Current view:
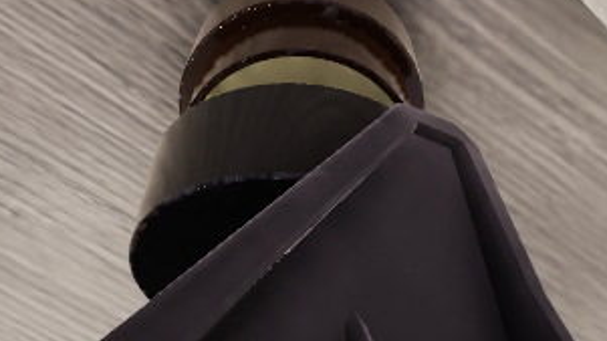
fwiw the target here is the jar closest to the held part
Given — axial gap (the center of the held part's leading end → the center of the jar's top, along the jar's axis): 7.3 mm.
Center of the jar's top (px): [298, 155]
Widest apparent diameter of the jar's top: 238 px
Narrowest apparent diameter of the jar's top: 198 px
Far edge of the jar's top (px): [292, 248]
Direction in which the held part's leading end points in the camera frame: [0.04, -0.61, 0.79]
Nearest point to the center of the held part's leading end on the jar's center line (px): [296, 183]
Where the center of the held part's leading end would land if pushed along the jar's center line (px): [298, 155]

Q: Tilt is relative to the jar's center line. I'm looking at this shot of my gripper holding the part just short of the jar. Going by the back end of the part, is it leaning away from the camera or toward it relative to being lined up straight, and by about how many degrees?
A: Away from the camera, 15.2°
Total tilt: 15.2 degrees
